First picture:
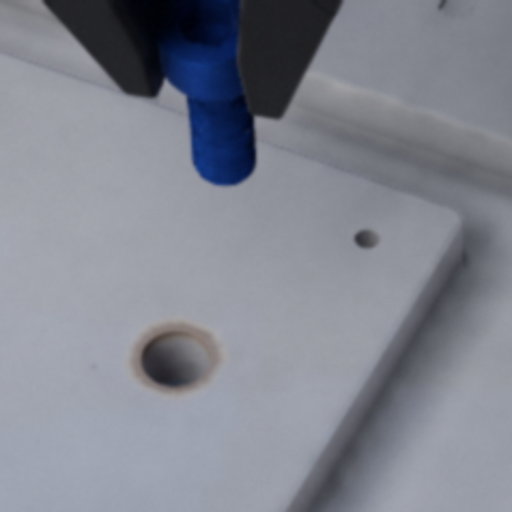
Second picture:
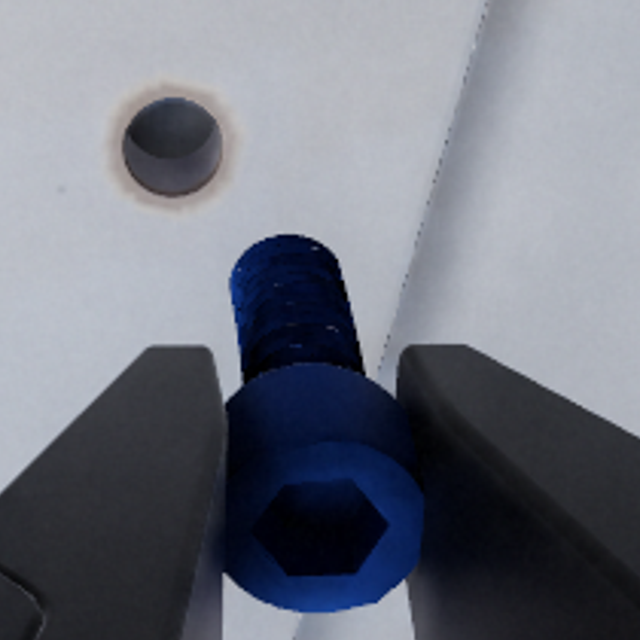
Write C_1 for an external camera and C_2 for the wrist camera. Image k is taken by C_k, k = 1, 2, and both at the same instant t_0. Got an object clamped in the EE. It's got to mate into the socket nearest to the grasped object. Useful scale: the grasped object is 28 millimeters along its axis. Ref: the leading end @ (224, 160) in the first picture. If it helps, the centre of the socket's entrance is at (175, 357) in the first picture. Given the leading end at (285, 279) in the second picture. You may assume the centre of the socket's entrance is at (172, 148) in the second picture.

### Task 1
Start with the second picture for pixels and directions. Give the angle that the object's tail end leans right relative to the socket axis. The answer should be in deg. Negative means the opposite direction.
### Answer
-2
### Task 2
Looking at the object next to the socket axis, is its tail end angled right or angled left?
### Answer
left
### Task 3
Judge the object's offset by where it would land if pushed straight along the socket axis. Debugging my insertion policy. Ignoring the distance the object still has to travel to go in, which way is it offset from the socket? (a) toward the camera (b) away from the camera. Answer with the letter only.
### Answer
a
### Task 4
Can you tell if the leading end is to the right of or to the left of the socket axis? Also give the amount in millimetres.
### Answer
7.2 mm right
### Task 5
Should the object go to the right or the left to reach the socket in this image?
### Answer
The left
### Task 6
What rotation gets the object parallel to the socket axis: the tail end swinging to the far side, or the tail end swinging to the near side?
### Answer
near side
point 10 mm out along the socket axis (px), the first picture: (172, 308)
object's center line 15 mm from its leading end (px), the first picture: (216, 87)
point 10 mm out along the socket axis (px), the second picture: (176, 186)
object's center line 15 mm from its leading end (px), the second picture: (302, 398)
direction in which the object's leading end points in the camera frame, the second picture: [0.01, -0.45, 0.89]
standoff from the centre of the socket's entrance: 36.8 mm
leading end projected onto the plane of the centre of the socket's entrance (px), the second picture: (248, 116)
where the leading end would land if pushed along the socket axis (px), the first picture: (231, 350)
